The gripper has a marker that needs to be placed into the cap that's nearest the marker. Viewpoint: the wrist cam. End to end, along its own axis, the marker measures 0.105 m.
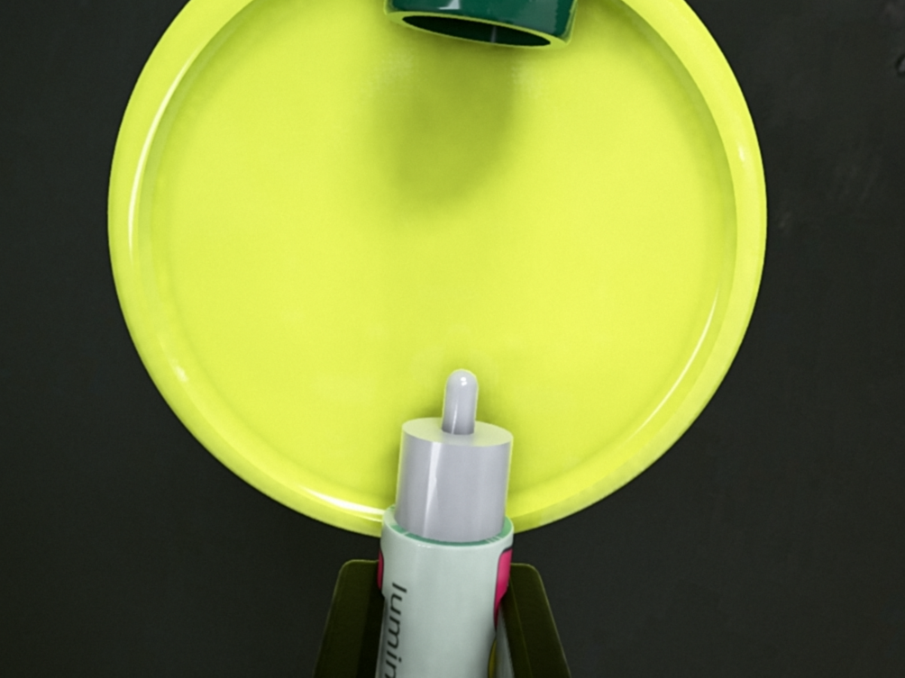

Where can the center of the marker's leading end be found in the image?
x=463, y=369
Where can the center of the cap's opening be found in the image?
x=476, y=31
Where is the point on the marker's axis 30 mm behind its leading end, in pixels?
x=442, y=607
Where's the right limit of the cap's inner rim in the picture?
x=551, y=43
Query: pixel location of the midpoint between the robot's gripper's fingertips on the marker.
x=434, y=625
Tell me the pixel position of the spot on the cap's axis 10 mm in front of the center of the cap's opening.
x=461, y=136
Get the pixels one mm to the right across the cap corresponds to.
10.1
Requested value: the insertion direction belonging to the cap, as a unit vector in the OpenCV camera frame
[0.15, -0.94, -0.32]
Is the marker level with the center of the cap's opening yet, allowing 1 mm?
No
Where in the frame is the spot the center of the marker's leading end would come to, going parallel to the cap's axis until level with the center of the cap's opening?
x=517, y=40
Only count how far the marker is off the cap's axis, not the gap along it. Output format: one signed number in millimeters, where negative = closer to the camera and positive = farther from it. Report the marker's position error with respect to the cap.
1.8
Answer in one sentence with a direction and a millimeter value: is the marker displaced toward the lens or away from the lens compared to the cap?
It is displaced 1.8 mm away from the lens.
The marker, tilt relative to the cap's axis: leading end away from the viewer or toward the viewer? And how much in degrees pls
Away, 13.8 degrees
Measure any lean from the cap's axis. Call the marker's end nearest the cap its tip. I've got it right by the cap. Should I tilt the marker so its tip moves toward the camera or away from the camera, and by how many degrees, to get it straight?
Tip toward the camera, 13.8°
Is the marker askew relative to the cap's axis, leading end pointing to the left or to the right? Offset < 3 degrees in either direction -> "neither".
Left
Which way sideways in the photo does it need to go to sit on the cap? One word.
left
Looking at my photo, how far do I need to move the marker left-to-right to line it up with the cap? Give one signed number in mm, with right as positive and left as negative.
-4.2 mm
